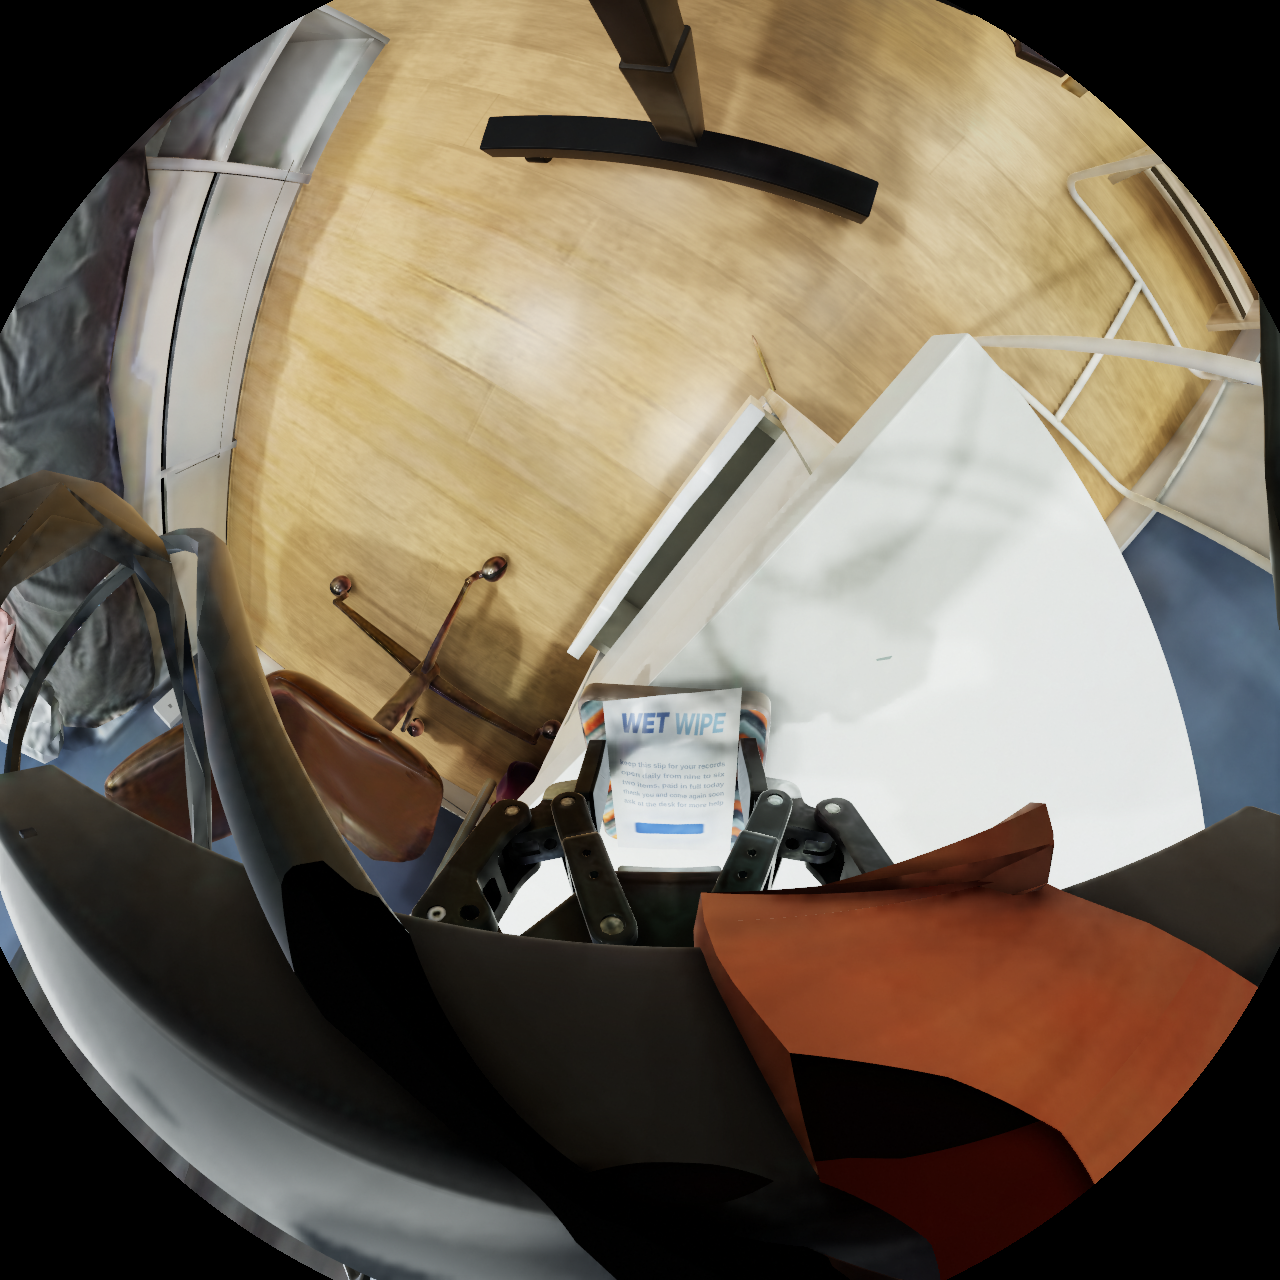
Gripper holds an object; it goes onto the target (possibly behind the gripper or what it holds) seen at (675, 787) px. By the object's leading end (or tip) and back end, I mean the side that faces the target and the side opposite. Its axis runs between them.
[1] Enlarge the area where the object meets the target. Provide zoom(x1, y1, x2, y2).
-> zoom(520, 460, 940, 880)
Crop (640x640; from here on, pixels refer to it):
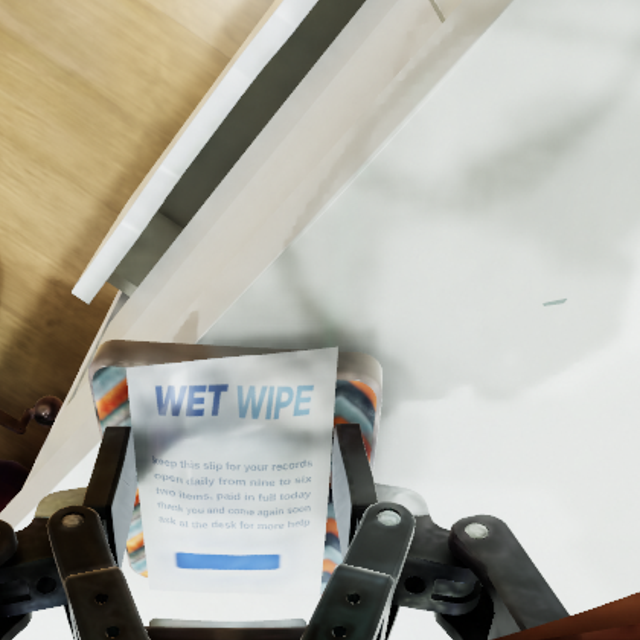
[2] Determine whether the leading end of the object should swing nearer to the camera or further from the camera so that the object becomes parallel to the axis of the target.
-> Nearer
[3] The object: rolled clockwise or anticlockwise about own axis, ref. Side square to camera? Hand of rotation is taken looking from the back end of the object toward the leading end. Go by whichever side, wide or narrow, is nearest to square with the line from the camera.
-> Anticlockwise
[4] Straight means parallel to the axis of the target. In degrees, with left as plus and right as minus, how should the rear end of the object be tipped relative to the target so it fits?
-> +4°
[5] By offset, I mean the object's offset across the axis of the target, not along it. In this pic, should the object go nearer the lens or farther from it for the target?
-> Farther
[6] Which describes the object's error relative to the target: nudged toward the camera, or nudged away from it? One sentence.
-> It's nudged toward the camera.
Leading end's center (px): (232, 487)
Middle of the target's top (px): (236, 498)
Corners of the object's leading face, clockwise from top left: (124, 353), (336, 354), (320, 592), (149, 588)
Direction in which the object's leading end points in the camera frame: [0.11, -0.37, 0.92]
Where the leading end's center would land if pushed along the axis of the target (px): (238, 461)
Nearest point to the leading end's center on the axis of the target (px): (231, 523)
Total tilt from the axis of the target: 12°
